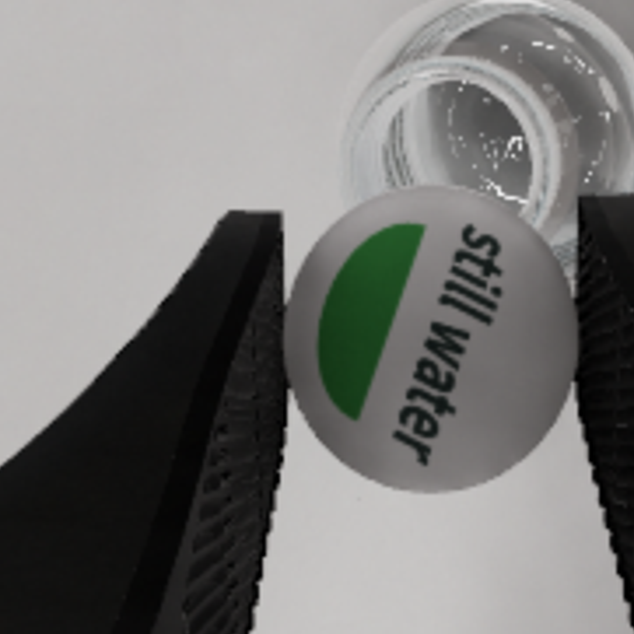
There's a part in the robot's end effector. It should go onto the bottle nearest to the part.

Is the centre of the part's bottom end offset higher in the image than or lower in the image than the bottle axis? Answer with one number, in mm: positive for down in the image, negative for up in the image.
+17.0
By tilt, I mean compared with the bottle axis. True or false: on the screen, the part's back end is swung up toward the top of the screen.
True
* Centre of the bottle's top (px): [441, 168]
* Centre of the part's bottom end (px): [431, 323]
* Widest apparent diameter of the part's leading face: 288 px
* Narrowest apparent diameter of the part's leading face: 276 px
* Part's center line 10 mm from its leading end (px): [431, 334]
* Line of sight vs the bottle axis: 9°
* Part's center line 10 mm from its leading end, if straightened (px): [417, 343]
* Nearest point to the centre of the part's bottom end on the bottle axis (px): [433, 172]
